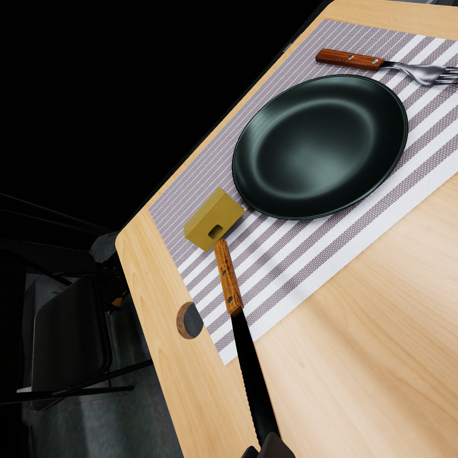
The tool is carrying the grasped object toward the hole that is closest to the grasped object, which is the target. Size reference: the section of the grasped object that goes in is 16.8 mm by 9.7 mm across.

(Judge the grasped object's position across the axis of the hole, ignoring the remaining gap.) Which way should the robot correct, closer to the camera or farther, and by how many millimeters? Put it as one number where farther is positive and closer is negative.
-7 mm

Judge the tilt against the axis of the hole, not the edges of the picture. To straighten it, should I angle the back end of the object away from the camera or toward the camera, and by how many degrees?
Toward the camera, 5 degrees

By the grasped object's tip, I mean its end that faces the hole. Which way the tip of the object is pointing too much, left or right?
It points too much to the right.

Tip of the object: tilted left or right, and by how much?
Right by 5°
